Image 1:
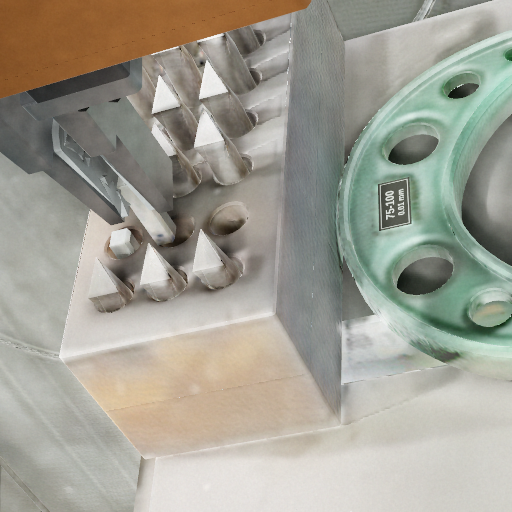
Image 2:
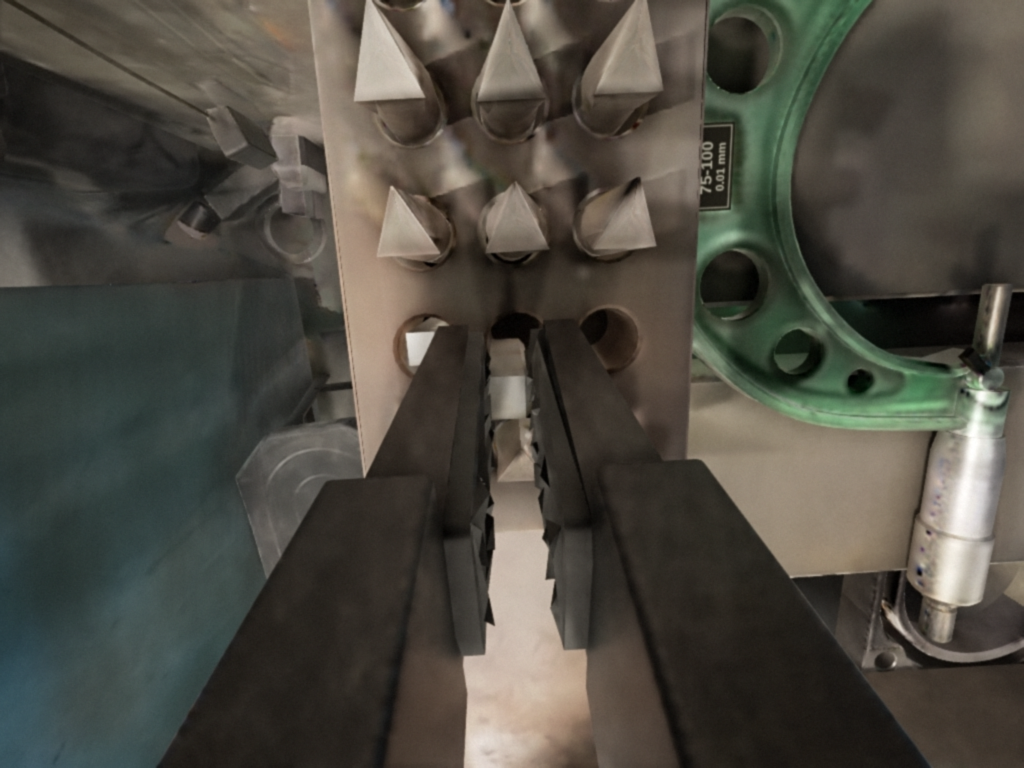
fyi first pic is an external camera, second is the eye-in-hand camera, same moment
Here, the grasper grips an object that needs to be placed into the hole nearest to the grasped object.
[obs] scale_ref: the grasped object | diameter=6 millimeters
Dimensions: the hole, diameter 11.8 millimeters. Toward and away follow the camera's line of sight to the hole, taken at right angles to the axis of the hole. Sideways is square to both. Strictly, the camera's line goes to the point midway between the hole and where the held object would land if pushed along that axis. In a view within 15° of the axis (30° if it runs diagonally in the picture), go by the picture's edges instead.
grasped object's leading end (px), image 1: (167, 235)
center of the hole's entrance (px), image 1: (175, 230)
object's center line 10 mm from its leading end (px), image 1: (153, 214)
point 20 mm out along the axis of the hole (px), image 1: (146, 184)
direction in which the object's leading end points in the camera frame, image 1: [0.37, 0.60, 0.71]
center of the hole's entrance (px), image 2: (518, 344)
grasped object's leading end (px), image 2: (508, 354)
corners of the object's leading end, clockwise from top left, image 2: (491, 339), (523, 338), (524, 369), (492, 370)
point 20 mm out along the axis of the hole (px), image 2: (522, 364)
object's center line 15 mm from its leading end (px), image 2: (509, 375)
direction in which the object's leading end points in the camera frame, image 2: [-0.02, -0.28, 0.96]
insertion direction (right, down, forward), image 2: [-0.02, -0.23, 0.97]
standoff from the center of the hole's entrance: 0.3 mm
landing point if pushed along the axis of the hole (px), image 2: (508, 354)
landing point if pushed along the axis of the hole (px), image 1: (168, 236)
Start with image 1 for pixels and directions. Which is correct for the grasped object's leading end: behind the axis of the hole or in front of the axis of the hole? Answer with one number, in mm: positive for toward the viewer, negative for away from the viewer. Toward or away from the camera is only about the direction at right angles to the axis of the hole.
0.6
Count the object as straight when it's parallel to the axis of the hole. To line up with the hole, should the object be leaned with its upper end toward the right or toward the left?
Its upper end should be leaned toward the right.
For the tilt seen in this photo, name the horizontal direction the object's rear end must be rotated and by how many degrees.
Right, 1.6°
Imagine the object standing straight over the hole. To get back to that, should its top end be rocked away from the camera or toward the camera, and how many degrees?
Away from the camera, 2.5 degrees.
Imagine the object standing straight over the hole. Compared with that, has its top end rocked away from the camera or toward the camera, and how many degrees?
Toward the camera, 2.5 degrees.
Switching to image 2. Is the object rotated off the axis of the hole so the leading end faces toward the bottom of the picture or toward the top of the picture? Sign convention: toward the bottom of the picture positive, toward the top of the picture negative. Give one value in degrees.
-2.9
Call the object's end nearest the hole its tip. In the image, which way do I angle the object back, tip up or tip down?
Tip down
